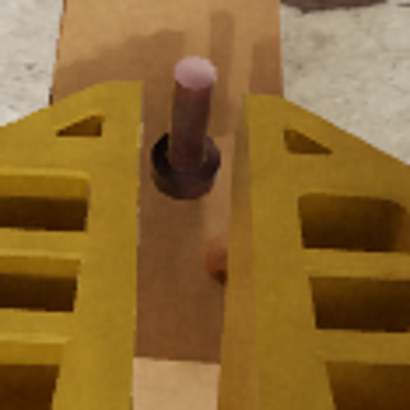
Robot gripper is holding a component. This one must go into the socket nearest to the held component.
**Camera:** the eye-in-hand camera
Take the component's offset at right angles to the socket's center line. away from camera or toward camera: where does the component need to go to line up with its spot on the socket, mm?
away from camera, 6.4 mm
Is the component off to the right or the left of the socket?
It's off to the left.
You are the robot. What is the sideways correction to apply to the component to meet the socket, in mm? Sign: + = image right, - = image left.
+8.6 mm
